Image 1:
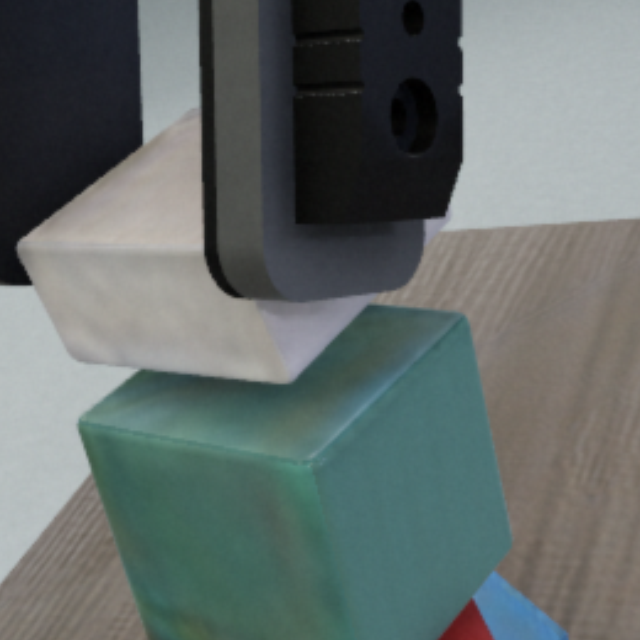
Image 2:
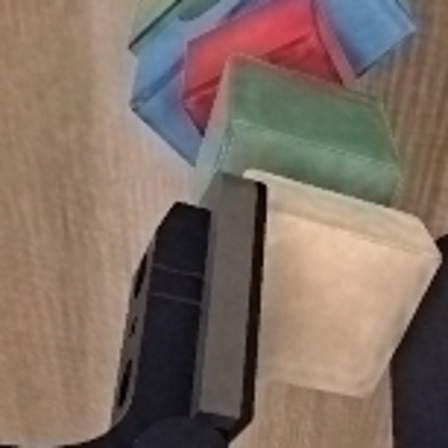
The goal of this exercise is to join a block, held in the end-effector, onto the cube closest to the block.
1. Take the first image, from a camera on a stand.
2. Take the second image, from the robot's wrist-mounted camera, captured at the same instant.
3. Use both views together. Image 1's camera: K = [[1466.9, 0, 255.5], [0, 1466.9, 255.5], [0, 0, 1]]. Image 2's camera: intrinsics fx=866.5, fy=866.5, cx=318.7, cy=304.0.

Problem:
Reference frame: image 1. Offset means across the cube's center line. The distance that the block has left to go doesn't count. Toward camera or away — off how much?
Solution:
5.6 mm away from the camera.
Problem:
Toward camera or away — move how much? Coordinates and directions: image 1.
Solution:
5.6 mm toward the camera.
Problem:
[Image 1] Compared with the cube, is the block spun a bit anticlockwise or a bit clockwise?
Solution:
clockwise
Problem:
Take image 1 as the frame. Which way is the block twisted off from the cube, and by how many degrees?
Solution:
Clockwise, 3°
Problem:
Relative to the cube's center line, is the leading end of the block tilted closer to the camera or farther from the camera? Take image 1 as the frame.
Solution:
Farther
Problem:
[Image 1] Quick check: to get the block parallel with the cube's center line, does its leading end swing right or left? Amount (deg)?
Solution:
8° left
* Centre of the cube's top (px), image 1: (270, 362)
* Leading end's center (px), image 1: (262, 293)
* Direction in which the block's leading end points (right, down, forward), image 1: [0.35, 0.84, 0.41]
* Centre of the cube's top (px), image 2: (292, 221)
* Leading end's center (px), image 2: (302, 265)
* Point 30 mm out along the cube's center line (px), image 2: (303, 337)
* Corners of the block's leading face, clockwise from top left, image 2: (243, 164), (418, 214), (352, 351), (187, 314)
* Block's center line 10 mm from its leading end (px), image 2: (313, 297)
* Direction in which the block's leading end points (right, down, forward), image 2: [-0.19, -0.54, 0.82]
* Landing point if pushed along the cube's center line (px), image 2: (300, 247)
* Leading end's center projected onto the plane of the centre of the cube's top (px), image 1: (273, 337)
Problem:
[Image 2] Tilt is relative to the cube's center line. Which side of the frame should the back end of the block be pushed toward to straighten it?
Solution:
Left
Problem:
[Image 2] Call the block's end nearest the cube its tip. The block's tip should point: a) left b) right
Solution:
b
